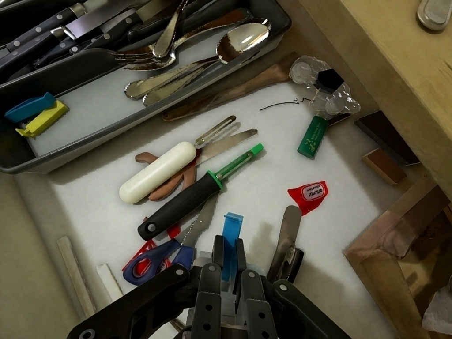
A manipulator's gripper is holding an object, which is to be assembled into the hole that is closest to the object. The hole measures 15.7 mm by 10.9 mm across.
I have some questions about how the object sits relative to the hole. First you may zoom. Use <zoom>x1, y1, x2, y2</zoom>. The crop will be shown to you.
<zoom>170, 200, 270, 300</zoom>
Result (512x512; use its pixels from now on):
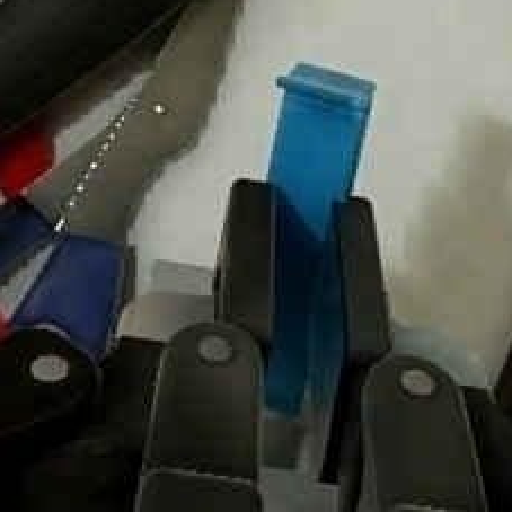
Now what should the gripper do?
Tilt the object's tail end 3° farther from the camera, pivoting on its leading end. Twist it 14° counterclockwise, as seen from its tail end. Move the object 1 mm right and 4 mm closer to the camera. Then push it straight in.
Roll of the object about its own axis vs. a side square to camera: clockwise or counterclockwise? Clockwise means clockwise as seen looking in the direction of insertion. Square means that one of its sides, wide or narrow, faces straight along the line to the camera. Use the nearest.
Clockwise
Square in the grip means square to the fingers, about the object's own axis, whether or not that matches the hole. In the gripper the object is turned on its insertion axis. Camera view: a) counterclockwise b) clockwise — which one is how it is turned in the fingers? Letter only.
b
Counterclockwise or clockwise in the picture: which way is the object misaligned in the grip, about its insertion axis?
clockwise
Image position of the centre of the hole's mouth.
(261, 440)
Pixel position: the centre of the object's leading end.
(266, 390)
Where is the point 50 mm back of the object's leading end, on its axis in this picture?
(323, 120)
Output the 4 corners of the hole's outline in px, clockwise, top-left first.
(216, 410), (307, 425), (309, 473), (212, 457)
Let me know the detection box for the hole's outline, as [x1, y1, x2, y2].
[212, 410, 309, 473]
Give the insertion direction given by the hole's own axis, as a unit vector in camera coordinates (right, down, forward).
[-0.20, 0.97, 0.17]
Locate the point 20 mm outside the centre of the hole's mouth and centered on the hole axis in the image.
(285, 332)
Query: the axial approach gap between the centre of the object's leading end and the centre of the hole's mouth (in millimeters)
6 mm
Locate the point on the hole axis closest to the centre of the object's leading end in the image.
(269, 406)
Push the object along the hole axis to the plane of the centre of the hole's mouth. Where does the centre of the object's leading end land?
(259, 424)
